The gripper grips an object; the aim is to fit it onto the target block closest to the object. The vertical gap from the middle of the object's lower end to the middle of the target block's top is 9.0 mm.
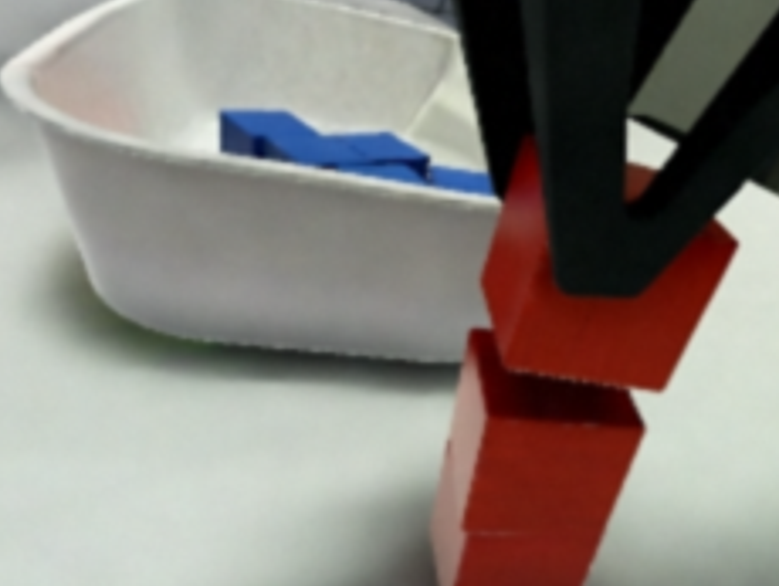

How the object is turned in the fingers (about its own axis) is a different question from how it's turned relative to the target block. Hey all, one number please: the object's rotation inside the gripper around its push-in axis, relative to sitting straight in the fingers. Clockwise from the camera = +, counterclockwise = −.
8.3°
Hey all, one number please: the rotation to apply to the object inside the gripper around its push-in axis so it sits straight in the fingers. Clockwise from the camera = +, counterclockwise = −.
-8.3°
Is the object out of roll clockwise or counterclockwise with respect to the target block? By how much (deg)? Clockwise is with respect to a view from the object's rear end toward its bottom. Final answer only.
1.0° counterclockwise
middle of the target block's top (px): (554, 373)
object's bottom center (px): (566, 336)
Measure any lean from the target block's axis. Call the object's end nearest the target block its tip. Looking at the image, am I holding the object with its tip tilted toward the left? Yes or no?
Yes
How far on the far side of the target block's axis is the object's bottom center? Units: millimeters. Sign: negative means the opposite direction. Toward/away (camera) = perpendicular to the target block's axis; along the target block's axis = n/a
-0.2
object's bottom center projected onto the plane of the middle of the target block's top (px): (555, 374)
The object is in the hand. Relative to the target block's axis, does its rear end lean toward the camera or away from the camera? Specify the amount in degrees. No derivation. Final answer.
1.5° away
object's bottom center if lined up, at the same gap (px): (565, 335)
